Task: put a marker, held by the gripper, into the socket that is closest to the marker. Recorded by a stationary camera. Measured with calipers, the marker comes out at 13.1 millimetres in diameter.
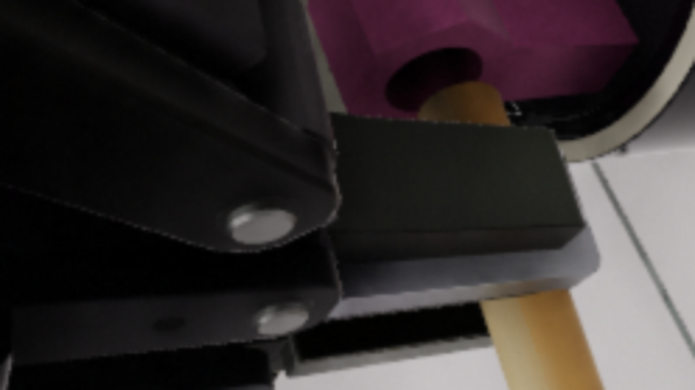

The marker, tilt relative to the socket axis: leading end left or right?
right

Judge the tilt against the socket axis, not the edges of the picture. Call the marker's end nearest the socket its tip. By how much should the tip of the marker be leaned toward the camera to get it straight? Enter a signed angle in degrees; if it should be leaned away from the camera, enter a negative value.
3°

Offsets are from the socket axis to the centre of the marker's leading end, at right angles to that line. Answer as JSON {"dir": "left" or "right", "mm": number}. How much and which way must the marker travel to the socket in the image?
{"dir": "left", "mm": 1.6}

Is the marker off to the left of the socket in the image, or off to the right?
It's off to the right.

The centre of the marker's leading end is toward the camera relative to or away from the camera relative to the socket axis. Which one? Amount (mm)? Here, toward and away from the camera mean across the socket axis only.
away, 8.6 mm

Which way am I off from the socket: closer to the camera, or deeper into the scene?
Deeper into the scene.

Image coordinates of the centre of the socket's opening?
(434, 80)

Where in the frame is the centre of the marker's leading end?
(459, 108)

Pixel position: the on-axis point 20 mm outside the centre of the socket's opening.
(487, 197)

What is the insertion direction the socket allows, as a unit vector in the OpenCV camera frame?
[-0.41, -0.83, 0.37]

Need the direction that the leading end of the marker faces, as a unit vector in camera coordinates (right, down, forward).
[-0.33, -0.84, 0.42]

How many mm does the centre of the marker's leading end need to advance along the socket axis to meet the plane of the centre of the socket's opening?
1.0 mm

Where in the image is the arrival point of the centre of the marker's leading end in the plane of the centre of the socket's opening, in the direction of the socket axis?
(457, 103)

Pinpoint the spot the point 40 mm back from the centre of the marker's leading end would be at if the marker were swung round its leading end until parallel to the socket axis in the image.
(567, 345)
